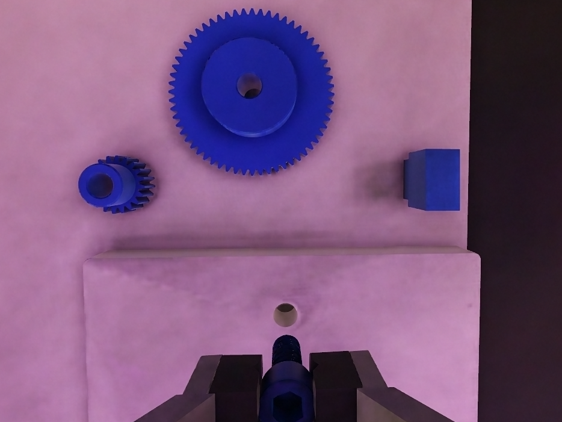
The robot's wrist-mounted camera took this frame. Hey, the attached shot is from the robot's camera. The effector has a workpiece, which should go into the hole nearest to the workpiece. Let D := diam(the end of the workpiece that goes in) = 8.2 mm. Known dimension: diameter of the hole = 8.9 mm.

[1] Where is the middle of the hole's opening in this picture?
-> (285, 315)

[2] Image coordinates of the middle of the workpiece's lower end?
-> (286, 347)

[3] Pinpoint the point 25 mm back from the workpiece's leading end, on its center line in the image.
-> (286, 401)

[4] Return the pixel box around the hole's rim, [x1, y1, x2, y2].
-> [273, 303, 297, 326]

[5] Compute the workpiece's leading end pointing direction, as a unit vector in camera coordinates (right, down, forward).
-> [-0.03, -0.01, 1.00]

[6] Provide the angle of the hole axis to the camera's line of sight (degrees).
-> 23 deg

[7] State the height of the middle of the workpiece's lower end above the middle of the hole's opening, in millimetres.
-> 27.1 mm

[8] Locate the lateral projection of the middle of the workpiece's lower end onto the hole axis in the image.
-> (286, 353)

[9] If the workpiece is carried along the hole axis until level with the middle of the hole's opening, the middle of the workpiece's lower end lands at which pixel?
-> (285, 310)

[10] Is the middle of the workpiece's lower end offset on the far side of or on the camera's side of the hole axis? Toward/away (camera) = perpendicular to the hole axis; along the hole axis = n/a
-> Camera's side

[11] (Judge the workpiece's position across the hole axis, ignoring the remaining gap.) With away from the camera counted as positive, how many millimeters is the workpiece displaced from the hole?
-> -1.7 mm

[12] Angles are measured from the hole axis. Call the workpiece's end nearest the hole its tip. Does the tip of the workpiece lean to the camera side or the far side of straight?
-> It leans to the far side, by 2°.

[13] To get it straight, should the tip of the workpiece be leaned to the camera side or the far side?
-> Lean it 2° to the camera side.

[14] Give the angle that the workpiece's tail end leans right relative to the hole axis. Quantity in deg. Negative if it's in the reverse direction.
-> 0

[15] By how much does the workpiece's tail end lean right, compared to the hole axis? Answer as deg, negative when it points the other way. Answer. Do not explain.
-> 0
